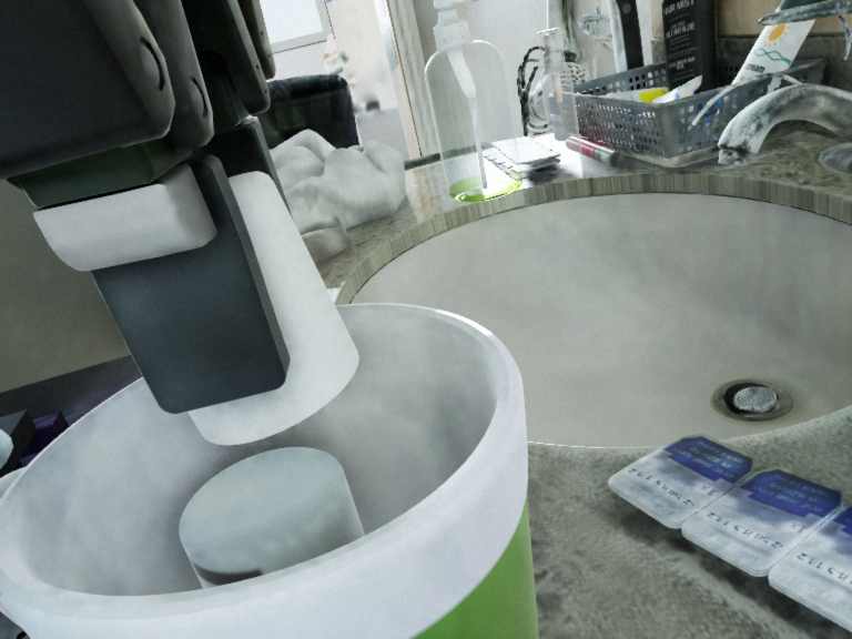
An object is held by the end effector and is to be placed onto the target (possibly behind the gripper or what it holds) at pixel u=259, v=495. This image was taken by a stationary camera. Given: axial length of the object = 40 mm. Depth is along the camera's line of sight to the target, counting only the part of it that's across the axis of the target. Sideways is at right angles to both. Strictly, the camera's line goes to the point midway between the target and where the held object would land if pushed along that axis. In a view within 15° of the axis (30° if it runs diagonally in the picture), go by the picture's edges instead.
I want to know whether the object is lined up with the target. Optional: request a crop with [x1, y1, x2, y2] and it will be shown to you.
[80, 149, 570, 639]
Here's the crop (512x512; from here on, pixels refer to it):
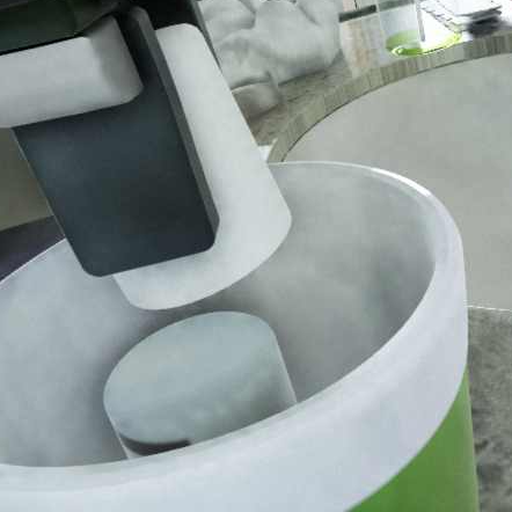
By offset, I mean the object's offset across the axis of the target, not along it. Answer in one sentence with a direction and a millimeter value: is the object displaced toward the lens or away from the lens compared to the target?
It is displaced 2.6 mm away from the lens.
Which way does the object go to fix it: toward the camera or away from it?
Toward the camera, 2.6 mm.
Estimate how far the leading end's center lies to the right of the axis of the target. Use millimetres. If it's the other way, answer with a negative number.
10.9
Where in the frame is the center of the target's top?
(188, 361)
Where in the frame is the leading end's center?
(209, 251)
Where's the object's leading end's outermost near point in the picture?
(226, 288)
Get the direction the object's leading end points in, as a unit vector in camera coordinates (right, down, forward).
[0.36, 0.85, 0.40]
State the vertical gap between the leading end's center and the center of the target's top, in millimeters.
19.4 mm
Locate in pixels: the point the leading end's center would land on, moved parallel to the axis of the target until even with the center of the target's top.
(238, 332)
